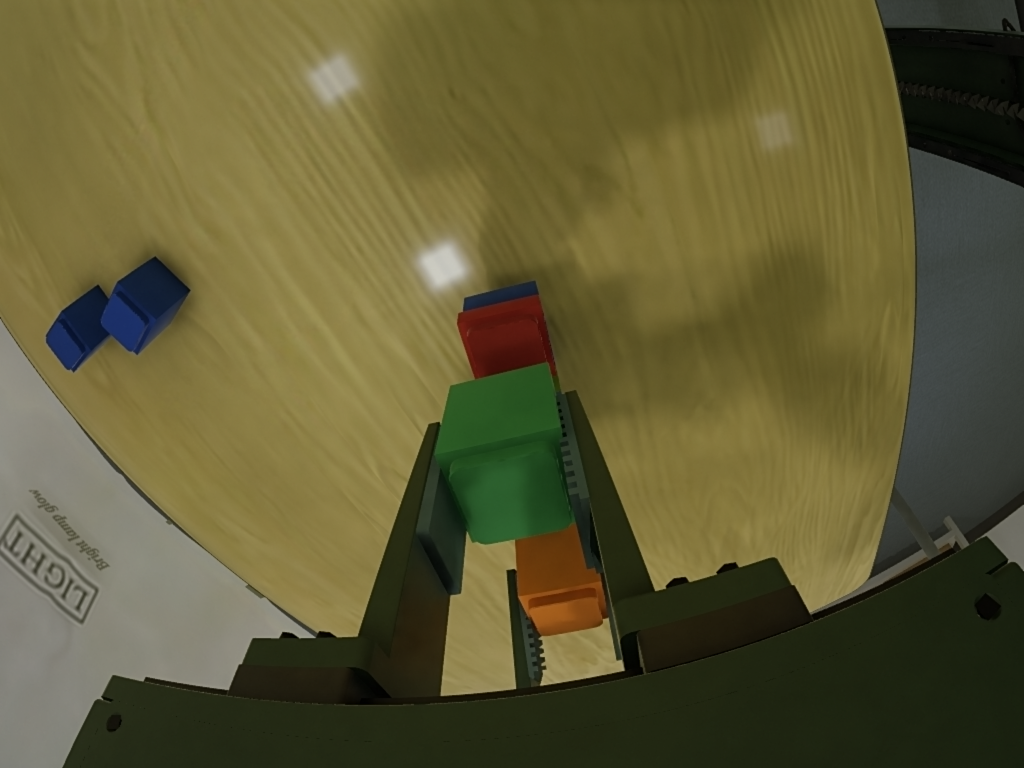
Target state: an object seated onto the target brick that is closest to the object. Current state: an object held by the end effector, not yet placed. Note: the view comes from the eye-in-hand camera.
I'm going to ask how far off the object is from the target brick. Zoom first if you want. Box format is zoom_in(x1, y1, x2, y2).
zoom_in(300, 210, 680, 590)
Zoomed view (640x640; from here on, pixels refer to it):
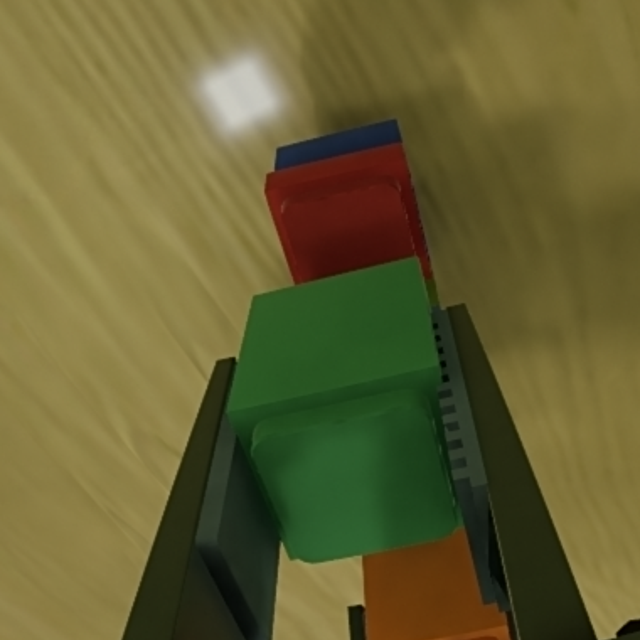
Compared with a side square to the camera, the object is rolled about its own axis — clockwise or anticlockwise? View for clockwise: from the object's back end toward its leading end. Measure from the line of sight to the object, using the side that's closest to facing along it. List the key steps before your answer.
Across its leading end, its midline runs from (277, 365) to (436, 328)
Square to the camera, that would run from (273, 348) to (437, 346)
So it's rolled about 14° anticlockwise
Answer: anticlockwise
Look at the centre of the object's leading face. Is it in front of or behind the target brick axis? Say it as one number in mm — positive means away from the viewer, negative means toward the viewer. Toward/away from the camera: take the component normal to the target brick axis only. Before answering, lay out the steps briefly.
Leading end at (355, 347), target brick at (351, 247)
Gap along the axis ≈ 30.3 mm
Pushed straight on, it lands at (350, 265)
Its miss has a component of 18.3 px away from the viewer
Scale that way ≈ 3.82 px/mm
Offset = 18.3 / 3.82 = 4.8 mm
Answer: 4.8
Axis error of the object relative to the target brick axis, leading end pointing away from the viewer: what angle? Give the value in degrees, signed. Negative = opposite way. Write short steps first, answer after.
Leading end at (355, 347)
30 mm back along its center line: (357, 440)
If it were straight, that would be at (362, 457)
The difference has a component of 16.8 px toward the viewer
At about 4.3 px/mm, that's 16.8 / 4.3 = 3.9 mm
Its back end leans asin(3.9 / 30) = 7° that way, so its leading end points away from the viewer
Answer: 7
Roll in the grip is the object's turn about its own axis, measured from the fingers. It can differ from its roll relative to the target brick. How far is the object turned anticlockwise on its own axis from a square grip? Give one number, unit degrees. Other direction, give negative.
0
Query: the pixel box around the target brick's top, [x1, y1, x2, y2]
[276, 180, 422, 308]
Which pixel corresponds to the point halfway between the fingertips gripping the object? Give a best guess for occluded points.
(355, 392)
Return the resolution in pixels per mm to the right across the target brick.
4.5
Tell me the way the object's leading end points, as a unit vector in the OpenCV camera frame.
[-0.01, -0.44, 0.90]
